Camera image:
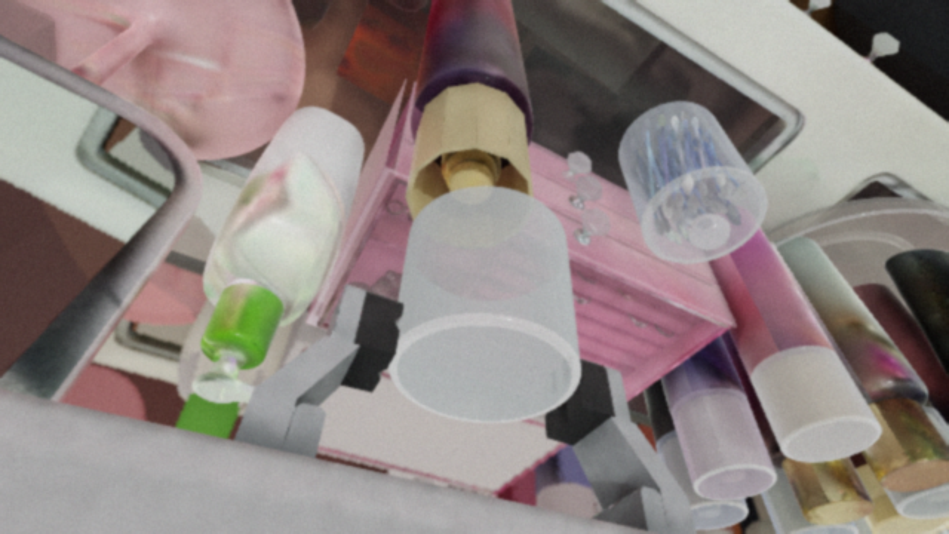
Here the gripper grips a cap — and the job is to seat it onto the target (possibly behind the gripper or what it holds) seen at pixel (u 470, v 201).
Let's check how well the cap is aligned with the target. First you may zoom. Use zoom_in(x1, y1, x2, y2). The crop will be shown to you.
zoom_in(330, 80, 670, 420)
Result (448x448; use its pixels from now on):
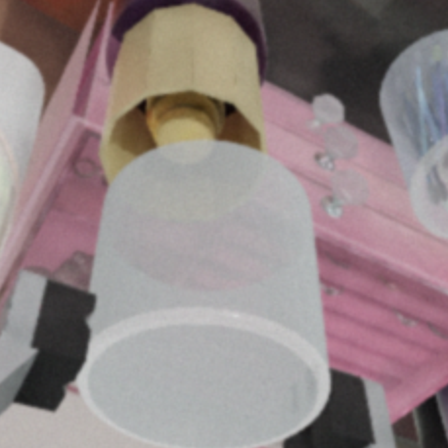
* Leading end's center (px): [206, 222]
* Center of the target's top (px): [184, 160]
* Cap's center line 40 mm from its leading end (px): [200, 366]
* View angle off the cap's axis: 44 degrees
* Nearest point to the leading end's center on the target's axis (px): [183, 212]
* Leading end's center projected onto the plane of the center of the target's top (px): [206, 170]

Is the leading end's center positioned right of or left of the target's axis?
Right

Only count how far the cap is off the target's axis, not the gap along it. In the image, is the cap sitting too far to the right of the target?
Yes

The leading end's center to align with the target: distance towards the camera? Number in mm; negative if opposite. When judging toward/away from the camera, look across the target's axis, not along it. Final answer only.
3

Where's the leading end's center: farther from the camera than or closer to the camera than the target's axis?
Farther

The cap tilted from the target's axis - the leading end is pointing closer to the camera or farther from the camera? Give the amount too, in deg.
Closer, 3 degrees

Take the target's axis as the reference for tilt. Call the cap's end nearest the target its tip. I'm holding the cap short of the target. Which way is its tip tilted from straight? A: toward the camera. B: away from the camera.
A

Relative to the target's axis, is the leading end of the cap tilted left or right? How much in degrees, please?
Right, 2 degrees

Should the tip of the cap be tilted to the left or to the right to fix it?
The tip should be tilted to the left.
